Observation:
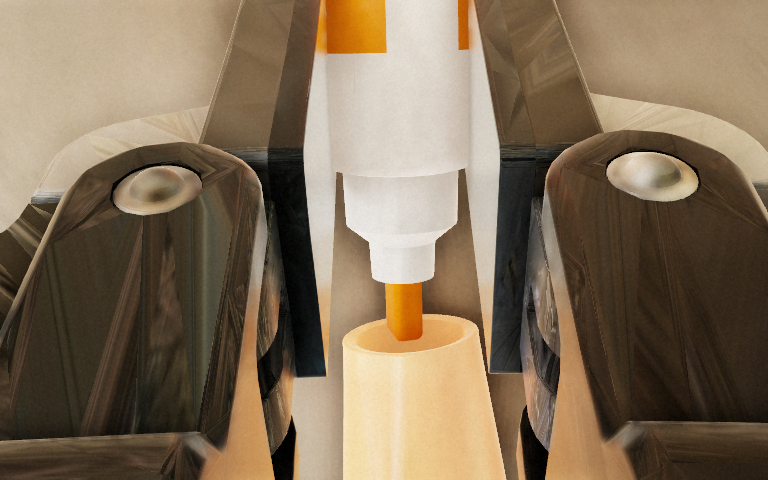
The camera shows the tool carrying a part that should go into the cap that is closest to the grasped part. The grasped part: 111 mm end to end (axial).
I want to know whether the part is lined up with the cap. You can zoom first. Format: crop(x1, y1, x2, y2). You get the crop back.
crop(180, 70, 570, 460)
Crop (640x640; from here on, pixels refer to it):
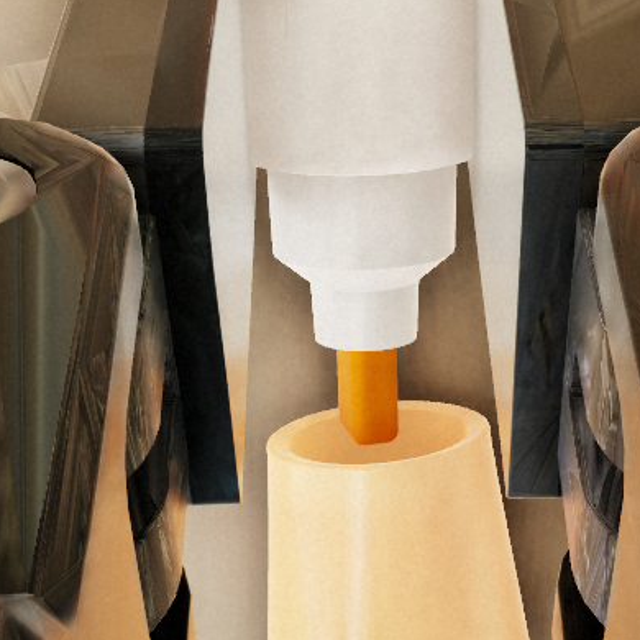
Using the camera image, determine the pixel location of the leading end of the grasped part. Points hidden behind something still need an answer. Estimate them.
x=368, y=435
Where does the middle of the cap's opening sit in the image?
x=377, y=431
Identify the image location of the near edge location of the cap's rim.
x=380, y=459
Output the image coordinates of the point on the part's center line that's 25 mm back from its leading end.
x=359, y=66
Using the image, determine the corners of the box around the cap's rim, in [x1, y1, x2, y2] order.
[287, 405, 468, 460]
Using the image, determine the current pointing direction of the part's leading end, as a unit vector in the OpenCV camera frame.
[0.03, 0.97, 0.23]
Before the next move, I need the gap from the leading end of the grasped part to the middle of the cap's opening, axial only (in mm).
1 mm
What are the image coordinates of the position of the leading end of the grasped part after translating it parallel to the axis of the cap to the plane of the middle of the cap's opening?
x=369, y=445
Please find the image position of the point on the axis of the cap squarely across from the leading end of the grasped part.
x=376, y=422
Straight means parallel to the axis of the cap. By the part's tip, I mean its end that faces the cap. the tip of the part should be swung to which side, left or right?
right
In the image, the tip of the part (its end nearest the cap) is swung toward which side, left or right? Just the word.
left
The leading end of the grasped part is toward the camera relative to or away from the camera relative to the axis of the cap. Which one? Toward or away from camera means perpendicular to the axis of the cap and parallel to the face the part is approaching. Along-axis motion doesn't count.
Toward
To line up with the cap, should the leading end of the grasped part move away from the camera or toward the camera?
Away
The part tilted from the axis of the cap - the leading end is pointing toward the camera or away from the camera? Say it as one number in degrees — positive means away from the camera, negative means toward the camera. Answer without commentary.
3
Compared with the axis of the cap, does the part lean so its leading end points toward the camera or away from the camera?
Away
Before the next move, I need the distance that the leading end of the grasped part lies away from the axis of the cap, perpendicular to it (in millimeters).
3 mm
